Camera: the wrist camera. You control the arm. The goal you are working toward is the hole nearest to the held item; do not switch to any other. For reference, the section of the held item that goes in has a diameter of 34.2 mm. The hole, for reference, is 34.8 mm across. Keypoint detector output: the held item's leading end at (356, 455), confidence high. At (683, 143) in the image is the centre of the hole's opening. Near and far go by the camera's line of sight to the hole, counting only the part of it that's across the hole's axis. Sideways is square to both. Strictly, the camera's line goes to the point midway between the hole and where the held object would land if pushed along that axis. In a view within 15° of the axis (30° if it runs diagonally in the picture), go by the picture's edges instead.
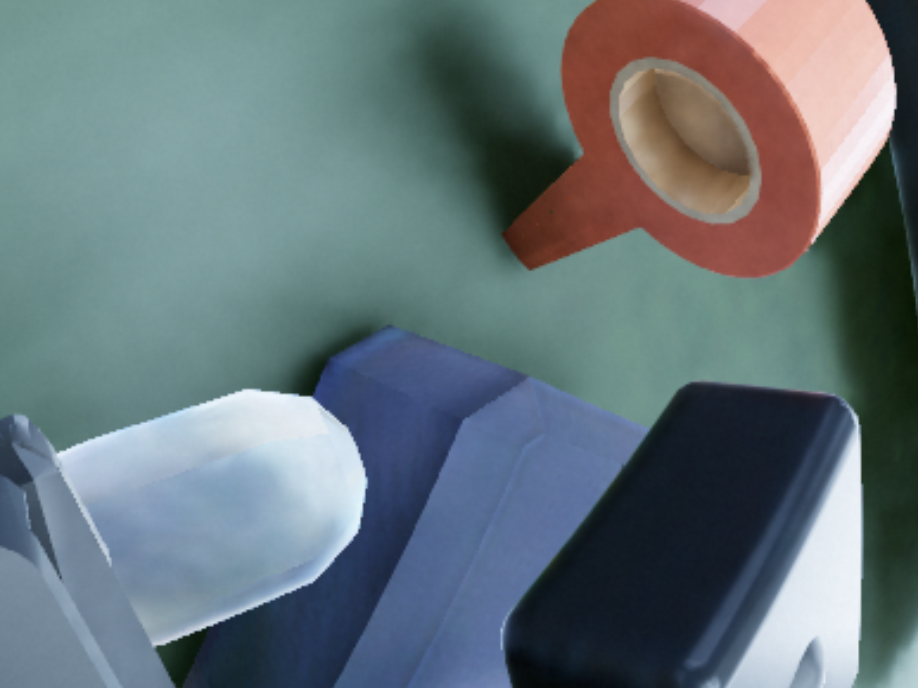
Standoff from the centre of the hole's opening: 101.3 mm
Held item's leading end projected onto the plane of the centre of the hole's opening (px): (695, 134)
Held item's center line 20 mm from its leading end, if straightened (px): (265, 530)
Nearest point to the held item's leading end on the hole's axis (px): (347, 457)
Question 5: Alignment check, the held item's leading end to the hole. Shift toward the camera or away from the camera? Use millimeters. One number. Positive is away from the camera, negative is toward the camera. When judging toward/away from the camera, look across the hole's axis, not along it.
+5.0
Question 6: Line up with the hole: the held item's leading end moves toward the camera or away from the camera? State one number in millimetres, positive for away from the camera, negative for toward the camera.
+5.0
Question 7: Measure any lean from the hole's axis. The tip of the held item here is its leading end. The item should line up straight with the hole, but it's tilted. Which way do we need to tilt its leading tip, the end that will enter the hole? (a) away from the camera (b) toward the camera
a
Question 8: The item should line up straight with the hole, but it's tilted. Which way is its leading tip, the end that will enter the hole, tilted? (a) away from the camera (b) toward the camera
b
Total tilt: 21 deg
